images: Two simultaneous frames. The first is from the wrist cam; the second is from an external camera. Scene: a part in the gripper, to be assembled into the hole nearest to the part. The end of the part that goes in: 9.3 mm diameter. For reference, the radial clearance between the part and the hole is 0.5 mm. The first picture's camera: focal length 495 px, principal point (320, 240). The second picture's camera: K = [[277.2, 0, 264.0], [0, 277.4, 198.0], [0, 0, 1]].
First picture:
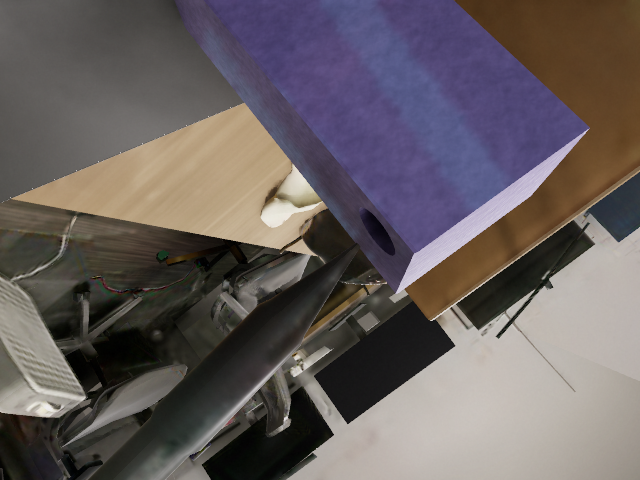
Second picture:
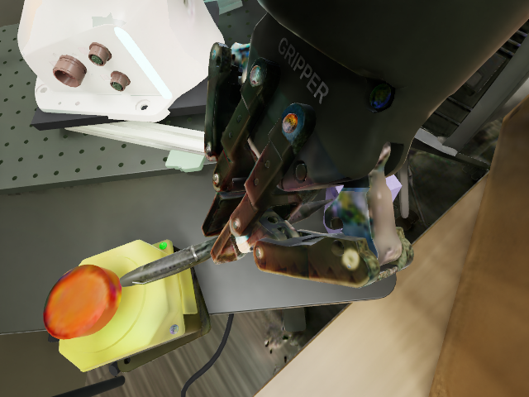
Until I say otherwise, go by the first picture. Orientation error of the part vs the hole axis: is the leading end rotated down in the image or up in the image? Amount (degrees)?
10.2 deg up
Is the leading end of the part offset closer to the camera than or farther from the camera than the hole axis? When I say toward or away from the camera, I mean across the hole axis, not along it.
Farther
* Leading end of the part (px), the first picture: (358, 244)
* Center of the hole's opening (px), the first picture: (376, 231)
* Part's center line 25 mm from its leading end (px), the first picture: (263, 340)
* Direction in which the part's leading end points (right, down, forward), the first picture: [0.70, -0.70, 0.15]
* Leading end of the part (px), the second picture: (332, 199)
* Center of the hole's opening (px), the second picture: (332, 190)
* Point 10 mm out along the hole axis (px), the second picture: (319, 195)
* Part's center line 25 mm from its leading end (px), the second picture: (300, 212)
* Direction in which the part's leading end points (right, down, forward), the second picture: [0.92, -0.34, 0.21]
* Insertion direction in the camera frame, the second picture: [0.93, -0.36, 0.03]
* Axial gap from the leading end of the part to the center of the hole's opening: 2.8 mm
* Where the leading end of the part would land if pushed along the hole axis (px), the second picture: (336, 198)
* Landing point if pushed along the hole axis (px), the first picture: (370, 236)
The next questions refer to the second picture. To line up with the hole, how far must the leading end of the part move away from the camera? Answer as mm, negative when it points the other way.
1.1
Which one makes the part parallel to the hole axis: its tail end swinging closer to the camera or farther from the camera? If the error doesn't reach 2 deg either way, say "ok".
Farther
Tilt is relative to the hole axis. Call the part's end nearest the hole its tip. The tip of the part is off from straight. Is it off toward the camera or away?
away
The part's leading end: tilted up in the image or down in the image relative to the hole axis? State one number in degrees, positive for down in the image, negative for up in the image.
0.4
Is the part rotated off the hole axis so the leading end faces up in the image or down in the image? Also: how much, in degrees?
0.4 deg down
